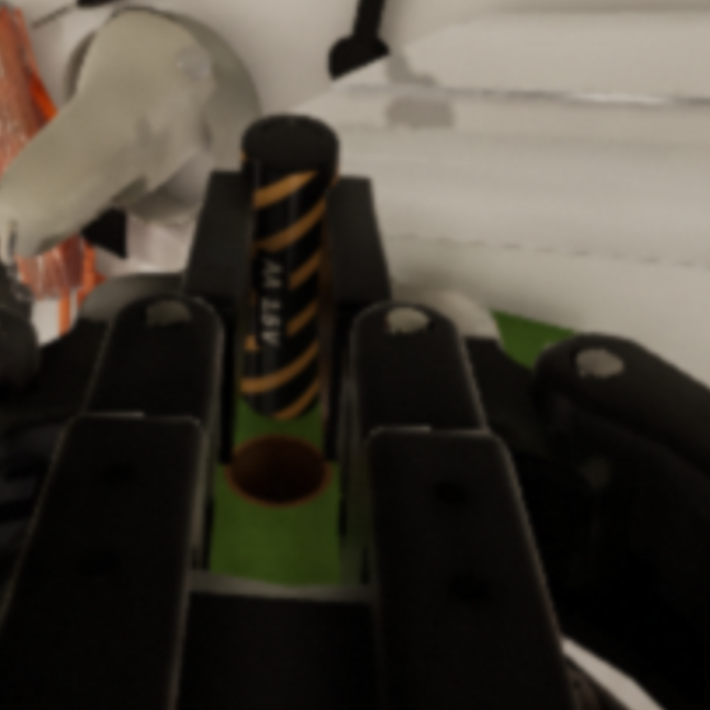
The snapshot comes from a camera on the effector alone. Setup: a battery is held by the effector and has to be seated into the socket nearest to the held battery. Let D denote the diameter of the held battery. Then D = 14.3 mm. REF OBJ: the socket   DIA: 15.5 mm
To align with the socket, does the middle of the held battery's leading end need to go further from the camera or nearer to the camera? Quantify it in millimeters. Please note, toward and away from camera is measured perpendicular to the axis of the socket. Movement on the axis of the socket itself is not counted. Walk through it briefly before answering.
Leading end at (281, 392), socket at (277, 469)
Gap along the axis ≈ 11.3 mm
Pushed straight in, it lands at (279, 452)
Its miss has a component of 17.0 px further from the camera
Scale that way ≈ 4.12 px/mm
Offset = 17.0 / 4.12 = 4.1 mm
Final answer: Nearer, 4.1 mm

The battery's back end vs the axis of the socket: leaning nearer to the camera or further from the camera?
Nearer
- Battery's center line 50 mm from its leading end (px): (290, 139)
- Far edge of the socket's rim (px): (278, 438)
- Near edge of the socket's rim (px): (276, 503)
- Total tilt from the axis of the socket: 13 degrees
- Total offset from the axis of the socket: 4.1 mm
